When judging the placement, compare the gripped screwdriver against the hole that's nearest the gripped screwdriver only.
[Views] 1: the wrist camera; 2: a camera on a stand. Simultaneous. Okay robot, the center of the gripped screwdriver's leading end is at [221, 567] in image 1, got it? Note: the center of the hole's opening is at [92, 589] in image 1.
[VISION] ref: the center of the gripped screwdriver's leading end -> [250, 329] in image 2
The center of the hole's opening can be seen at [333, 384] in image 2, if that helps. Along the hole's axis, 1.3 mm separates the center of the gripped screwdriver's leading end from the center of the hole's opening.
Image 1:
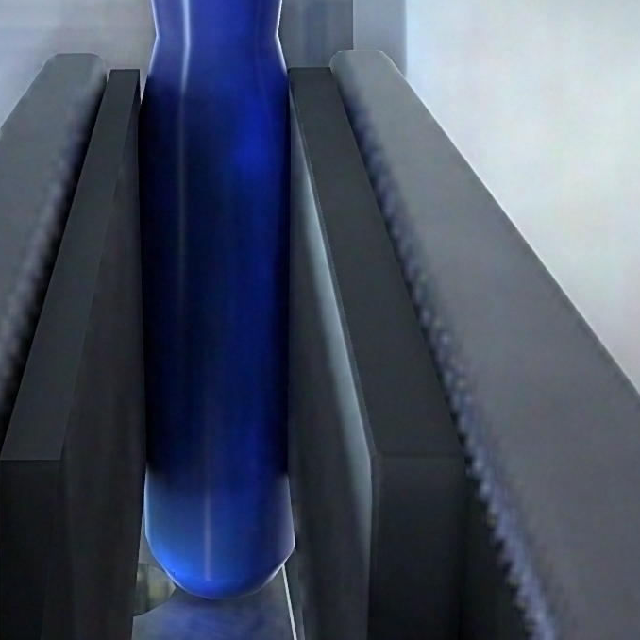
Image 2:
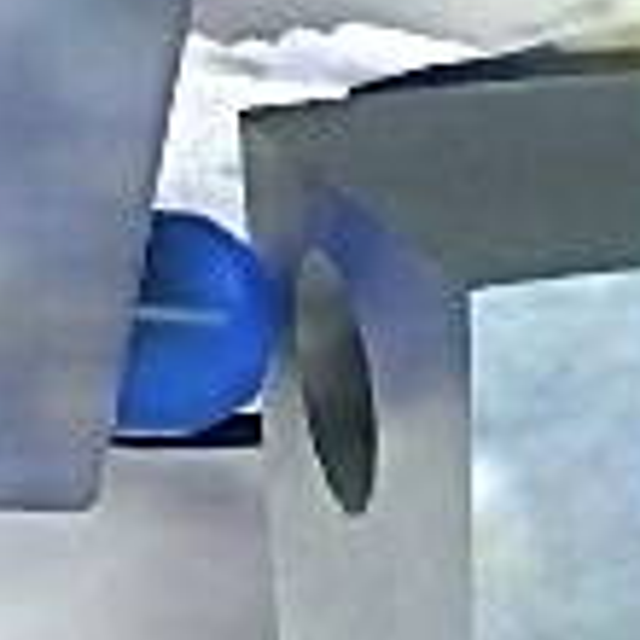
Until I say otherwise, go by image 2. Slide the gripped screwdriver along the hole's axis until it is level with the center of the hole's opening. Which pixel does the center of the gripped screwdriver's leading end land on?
[276, 325]
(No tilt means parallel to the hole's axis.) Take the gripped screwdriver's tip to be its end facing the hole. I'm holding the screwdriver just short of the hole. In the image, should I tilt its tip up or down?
Up
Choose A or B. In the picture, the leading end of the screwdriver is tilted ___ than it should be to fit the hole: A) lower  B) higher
A
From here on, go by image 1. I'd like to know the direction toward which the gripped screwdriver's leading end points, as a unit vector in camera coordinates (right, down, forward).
[0.01, 0.95, 0.31]
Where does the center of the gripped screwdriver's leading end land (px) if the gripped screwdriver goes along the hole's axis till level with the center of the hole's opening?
[222, 585]
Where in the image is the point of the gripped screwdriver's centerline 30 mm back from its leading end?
[219, 193]
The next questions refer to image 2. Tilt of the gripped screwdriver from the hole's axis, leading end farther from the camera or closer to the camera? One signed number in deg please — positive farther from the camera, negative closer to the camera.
5
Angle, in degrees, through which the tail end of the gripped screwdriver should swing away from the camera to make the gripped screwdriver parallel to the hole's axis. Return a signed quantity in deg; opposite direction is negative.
5
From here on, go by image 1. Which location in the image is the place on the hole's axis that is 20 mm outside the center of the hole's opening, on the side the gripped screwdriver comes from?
[85, 328]
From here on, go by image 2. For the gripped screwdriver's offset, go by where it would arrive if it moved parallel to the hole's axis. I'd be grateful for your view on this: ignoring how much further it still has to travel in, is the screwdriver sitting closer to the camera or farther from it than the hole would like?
farther
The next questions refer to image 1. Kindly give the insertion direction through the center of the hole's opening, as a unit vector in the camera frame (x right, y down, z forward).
[0.02, 1.00, 0.08]
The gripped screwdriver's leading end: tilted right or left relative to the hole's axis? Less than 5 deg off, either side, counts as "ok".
ok
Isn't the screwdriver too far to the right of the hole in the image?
Yes
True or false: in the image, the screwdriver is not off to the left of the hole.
True
